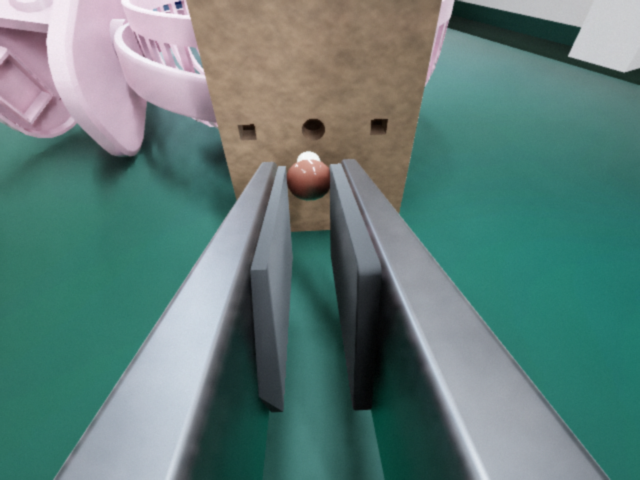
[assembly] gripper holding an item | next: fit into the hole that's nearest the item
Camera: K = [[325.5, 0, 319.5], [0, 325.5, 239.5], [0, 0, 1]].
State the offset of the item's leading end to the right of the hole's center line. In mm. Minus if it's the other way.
-2.1
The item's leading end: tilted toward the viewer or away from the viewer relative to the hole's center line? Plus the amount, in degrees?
Away, 1°
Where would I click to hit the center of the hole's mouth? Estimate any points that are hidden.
[313, 129]
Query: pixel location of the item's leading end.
[308, 162]
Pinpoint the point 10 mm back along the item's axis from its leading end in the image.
[309, 181]
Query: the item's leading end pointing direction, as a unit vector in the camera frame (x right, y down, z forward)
[-0.05, -0.70, 0.71]
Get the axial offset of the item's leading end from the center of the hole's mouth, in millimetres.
19.6 mm
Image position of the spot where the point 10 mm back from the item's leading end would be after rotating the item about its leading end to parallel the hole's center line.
[309, 182]
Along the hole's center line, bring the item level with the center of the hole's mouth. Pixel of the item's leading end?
[307, 130]
